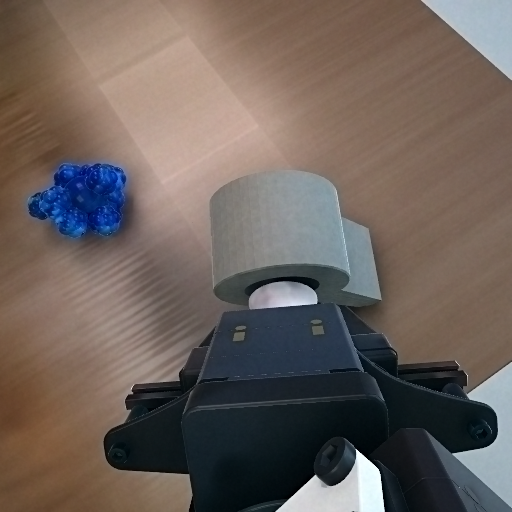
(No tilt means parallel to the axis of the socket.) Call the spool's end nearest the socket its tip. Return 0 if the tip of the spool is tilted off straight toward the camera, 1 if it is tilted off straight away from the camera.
1
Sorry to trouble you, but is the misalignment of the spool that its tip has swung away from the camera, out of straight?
Yes
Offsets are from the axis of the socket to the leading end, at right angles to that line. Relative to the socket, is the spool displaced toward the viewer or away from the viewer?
Away from the viewer
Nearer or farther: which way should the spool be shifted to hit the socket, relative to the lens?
Nearer
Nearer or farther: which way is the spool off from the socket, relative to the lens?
Farther
